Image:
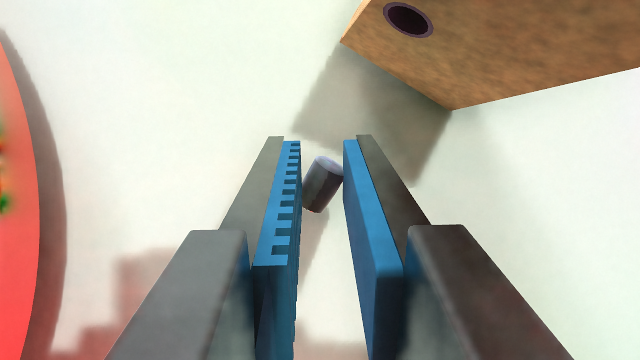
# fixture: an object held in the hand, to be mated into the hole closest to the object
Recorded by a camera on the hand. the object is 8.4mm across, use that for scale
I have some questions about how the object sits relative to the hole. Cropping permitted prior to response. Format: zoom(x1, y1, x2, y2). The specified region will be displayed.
zoom(190, 0, 550, 360)
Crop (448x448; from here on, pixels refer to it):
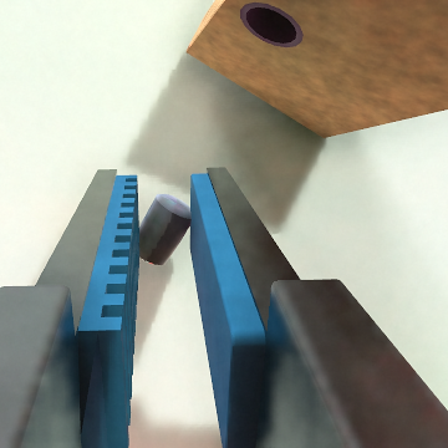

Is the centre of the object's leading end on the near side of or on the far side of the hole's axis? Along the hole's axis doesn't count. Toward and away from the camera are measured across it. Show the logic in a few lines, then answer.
Leading end at x=177, y=203, hole at x=270, y=26
Gap along the axis ≈ 35.4 mm
Pushed straight in, it lands at x=263, y=41
Its miss has a component of 16.7 px to the far side
Scale that way ≈ 2.71 px/mm
Offset = 16.7 / 2.71 = 6.2 mm
=> far side

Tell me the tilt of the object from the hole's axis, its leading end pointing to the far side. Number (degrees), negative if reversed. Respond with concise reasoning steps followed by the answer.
If it were straight, the object would be seen about 85° from end-on
It's seen about 107° from end-on
Its rear end leans 107 - 85 = 22° to the far side, so its leading end points to the near side
=> -22

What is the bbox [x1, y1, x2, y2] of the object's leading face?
[157, 191, 196, 216]

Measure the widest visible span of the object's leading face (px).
44 px

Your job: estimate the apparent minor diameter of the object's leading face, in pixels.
13 px

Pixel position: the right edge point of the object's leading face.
x=196, y=214

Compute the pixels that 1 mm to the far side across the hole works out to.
2.9

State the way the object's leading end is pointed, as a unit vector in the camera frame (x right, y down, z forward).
[0.46, -0.82, -0.35]

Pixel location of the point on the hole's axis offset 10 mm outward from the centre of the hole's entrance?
x=244, y=75

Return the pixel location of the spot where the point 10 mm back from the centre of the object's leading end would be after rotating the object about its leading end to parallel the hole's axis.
x=152, y=250
